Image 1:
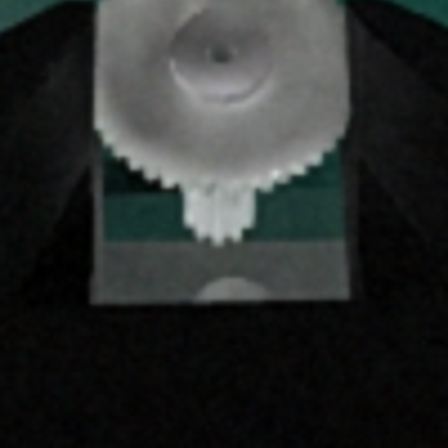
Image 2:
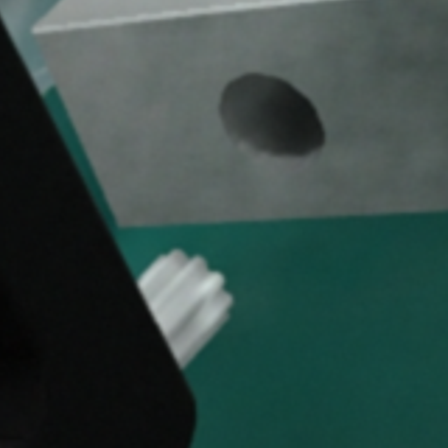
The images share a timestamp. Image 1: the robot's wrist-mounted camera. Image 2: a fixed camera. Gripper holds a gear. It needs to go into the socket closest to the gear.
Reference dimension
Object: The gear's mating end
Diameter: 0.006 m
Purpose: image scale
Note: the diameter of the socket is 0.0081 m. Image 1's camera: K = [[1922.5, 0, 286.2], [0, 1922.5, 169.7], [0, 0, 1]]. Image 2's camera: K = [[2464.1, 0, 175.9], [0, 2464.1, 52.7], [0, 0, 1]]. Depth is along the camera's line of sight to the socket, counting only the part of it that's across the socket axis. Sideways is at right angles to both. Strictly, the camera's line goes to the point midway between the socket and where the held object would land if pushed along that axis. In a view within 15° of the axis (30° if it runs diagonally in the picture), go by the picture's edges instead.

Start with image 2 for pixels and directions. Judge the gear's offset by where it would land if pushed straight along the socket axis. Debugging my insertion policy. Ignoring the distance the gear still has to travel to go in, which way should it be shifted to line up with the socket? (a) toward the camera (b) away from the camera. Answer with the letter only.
a

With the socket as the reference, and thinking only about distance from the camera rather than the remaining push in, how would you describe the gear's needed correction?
Closer to the camera

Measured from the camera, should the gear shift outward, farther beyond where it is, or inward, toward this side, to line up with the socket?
Inward

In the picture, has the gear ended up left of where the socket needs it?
No

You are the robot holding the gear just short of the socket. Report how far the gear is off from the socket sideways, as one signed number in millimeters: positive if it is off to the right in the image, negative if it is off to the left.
+3 mm

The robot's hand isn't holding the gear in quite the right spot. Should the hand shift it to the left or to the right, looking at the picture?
It should shift it to the left.
